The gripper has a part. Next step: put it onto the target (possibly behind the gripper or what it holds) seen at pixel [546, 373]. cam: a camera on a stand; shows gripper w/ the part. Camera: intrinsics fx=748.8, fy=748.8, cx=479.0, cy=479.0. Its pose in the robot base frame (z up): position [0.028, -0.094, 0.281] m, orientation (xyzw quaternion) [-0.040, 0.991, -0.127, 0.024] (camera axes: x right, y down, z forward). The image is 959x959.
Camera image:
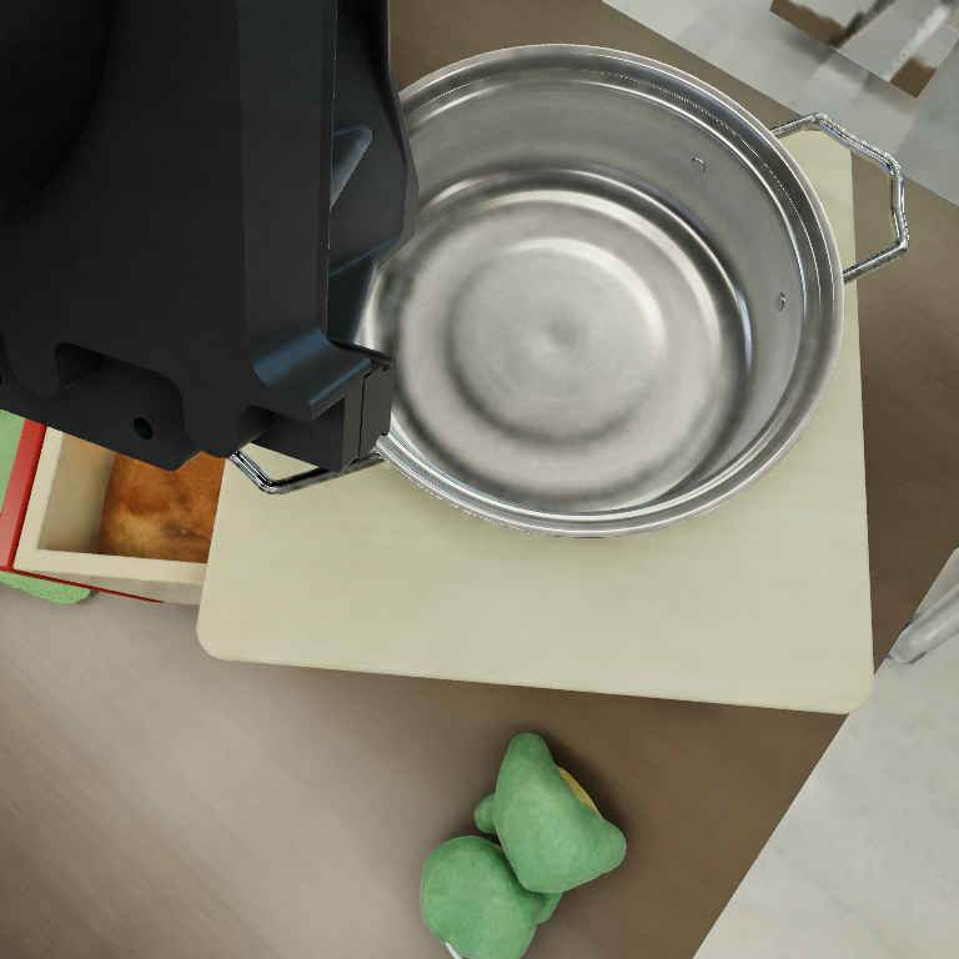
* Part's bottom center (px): (553, 339)
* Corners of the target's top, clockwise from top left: (287, 104), (852, 130), (878, 718), (189, 656)
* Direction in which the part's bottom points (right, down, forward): [-0.04, 0.25, 0.97]
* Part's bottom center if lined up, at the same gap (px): (550, 341)
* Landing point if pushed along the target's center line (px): (548, 371)
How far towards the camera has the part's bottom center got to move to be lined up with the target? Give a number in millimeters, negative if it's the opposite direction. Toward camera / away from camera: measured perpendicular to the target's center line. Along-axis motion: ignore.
+1
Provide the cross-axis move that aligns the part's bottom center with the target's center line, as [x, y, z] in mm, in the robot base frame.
[0.6, 0.5, 0.0]
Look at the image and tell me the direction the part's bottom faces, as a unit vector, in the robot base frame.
[0.08, 0.00, -1.00]
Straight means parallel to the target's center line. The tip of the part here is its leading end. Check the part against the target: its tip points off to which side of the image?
Left
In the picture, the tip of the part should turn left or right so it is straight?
right
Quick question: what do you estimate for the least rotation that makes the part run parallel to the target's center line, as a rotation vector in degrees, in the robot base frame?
[0, 5, 0]
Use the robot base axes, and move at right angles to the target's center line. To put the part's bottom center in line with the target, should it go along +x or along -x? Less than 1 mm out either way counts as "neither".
neither
